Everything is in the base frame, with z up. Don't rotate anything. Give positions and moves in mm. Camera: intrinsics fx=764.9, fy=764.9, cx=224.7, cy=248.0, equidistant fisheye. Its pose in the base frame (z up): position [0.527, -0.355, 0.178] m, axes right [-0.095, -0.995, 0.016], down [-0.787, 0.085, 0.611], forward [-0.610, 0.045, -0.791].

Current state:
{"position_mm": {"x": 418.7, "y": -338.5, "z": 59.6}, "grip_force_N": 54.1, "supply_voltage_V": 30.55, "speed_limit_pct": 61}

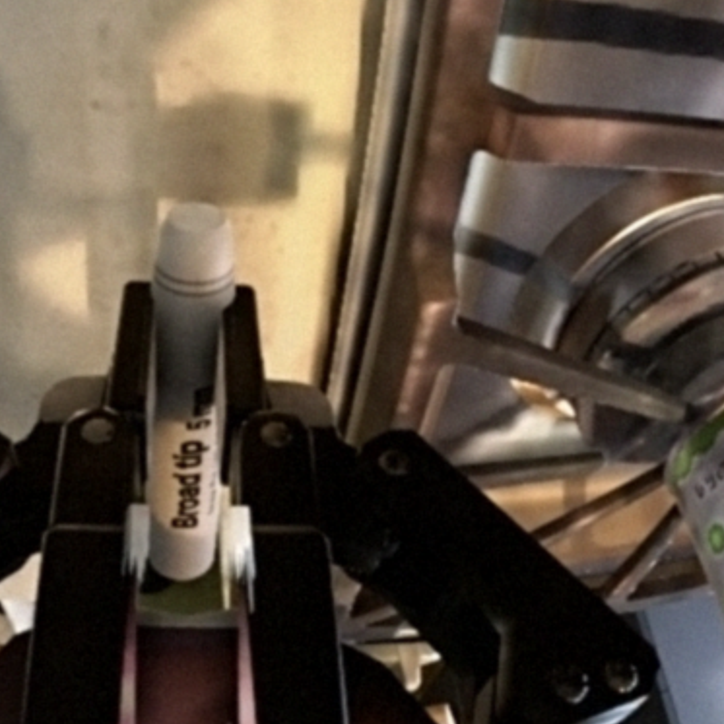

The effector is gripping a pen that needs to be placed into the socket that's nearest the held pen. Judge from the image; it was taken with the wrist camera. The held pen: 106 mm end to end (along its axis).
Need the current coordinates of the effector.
{"x": 418.7, "y": -338.5, "z": 59.6}
